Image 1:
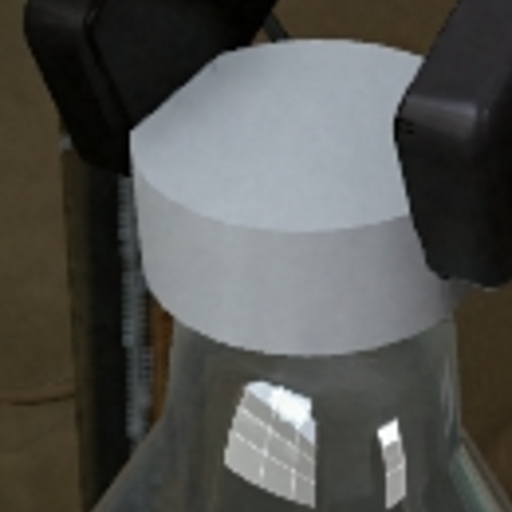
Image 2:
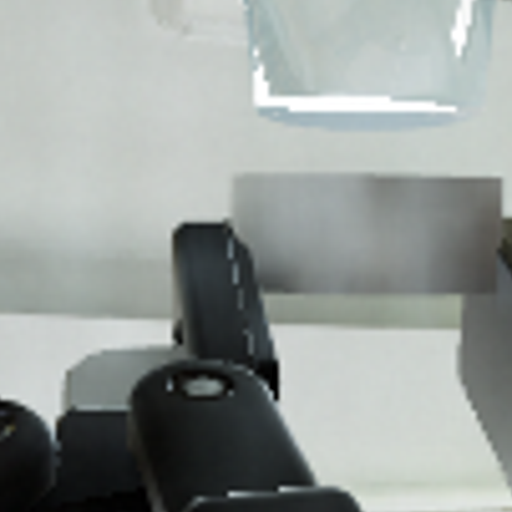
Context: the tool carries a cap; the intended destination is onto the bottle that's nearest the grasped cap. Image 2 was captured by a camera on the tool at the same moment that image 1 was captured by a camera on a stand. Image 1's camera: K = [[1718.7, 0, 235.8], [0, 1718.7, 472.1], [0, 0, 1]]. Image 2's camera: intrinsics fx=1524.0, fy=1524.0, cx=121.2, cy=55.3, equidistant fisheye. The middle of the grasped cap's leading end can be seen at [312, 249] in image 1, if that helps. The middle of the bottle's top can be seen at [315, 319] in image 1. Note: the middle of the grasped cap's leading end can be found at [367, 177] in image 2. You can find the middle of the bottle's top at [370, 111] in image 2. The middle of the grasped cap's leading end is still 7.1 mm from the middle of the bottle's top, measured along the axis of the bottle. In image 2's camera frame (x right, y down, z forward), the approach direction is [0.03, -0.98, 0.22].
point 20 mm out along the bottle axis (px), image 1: [323, 109]
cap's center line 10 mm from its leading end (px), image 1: [310, 149]
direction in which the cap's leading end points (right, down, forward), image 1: [0.05, 0.74, 0.67]
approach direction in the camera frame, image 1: [-0.01, 0.81, 0.59]
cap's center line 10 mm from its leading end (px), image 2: [365, 269]
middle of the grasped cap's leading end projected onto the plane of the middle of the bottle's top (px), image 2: [367, 112]
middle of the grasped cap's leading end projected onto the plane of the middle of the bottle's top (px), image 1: [310, 320]
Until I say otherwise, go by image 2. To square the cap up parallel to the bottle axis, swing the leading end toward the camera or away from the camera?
away
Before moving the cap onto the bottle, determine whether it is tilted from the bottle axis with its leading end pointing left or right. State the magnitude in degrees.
right, 1 degree
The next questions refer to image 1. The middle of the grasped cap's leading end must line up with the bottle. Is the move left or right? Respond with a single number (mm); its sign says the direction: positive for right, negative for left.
0.4
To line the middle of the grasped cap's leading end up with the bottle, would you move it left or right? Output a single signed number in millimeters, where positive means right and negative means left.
0.4
